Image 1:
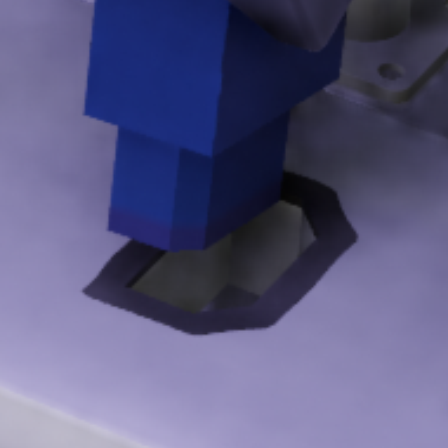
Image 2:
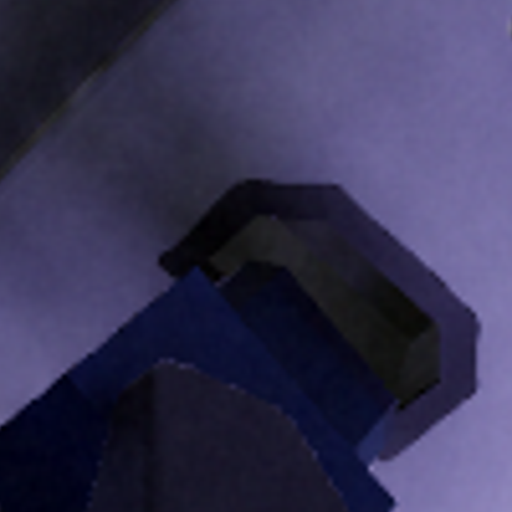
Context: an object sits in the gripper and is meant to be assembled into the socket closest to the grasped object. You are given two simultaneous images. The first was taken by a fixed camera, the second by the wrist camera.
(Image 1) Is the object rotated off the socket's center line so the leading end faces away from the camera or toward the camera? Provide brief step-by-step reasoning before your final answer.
Leading end at (199, 212)
10 mm back along its center line: (211, 100)
If it were straight, that would be at (206, 113)
The difference has a component of 15.5 px away from the camera
At about 7.27 px/mm, that's 15.5 / 7.27 = 2.1 mm
Its tail end leans asin(2.1 / 10) = 12° that way, so its leading end points toward the camera
=> Toward
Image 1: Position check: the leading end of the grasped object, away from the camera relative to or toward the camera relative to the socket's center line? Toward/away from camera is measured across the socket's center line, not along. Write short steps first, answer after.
Image 1: leading end at (199, 212), socket at (233, 248)
Image 2: leading end at (305, 359), socket at (334, 310)
Let g be the gap along the axis, d the offset away from image 1's camera, and s the offset to the right in image 1
s ≈ -2.9 mm
In image 1 it looks 2.8 mm out along the axis: 0.8 g + 0.61 d = 2.8
In image 2 it looks -0.5 mm across the axis (right is positive): -1.0 d - 0.07 s = -0.5
Solving: g = 3.0 mm, d = 0.7 mm
=> Away
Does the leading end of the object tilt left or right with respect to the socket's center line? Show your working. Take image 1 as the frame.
Leading end at (199, 212)
10 mm back along its center line: (211, 100)
If it were straight, that would be at (206, 113)
The difference has a component of 4.4 px right
At about 12.36 px/mm, that's 4.4 / 12.36 = 0.4 mm
Its tail end leans asin(0.4 / 10) = 2° that way, so its leading end points left
=> Left
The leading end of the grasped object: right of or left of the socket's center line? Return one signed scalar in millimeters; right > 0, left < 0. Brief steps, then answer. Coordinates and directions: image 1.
Leading end at (199, 212), socket at (233, 248)
Gap along the axis ≈ 2.9 mm
Pushed straight in, it lands at (197, 240)
Its miss has a component of 35.7 px left
Scale that way ≈ 12.18 px/mm
Offset = 35.7 / 12.18 = 2.9 mm
=> -2.9
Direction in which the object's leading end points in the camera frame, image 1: [-0.09, 0.89, 0.45]
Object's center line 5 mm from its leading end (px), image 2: (275, 390)
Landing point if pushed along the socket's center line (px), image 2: (315, 337)
